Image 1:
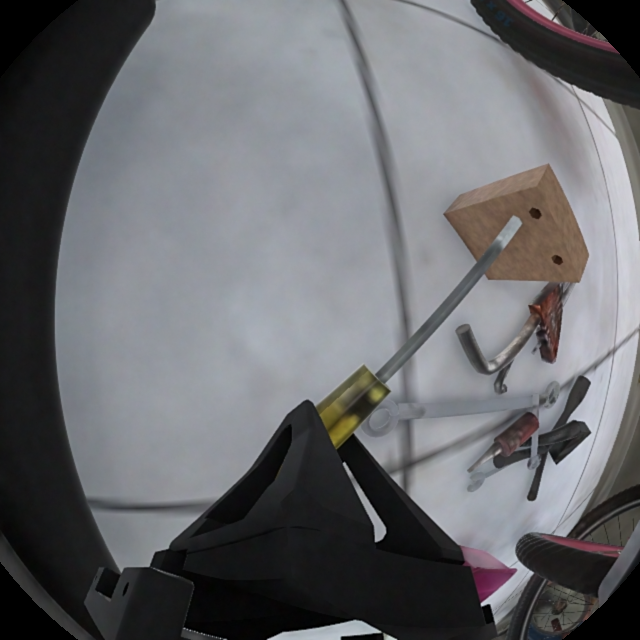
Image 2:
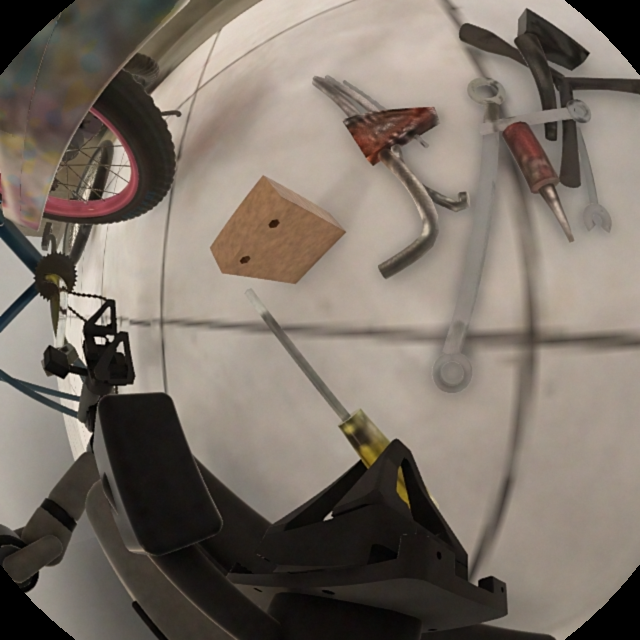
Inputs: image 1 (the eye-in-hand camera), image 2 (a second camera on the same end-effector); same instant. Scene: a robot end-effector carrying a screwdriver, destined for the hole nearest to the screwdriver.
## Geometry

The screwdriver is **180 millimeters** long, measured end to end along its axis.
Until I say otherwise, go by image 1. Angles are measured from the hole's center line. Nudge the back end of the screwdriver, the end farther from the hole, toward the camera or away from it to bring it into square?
Toward the camera
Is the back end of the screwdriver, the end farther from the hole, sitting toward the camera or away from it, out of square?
Away from it
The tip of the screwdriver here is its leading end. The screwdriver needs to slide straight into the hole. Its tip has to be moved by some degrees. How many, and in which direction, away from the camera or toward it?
7 degrees, away from the camera.
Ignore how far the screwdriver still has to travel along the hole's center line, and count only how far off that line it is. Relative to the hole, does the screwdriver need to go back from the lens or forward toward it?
Back from the lens, 6.3 mm.
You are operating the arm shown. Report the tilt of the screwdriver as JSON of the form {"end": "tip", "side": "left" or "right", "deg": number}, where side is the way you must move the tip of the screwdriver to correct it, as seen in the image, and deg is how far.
{"end": "tip", "side": "left", "deg": 3}
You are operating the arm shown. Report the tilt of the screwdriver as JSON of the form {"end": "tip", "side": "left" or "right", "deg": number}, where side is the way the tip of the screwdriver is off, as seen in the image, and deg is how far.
{"end": "tip", "side": "right", "deg": 3}
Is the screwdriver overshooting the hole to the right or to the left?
left
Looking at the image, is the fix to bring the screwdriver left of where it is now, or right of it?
The fix is to bring it right.
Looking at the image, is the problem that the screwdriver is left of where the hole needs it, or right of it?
It's left of it.
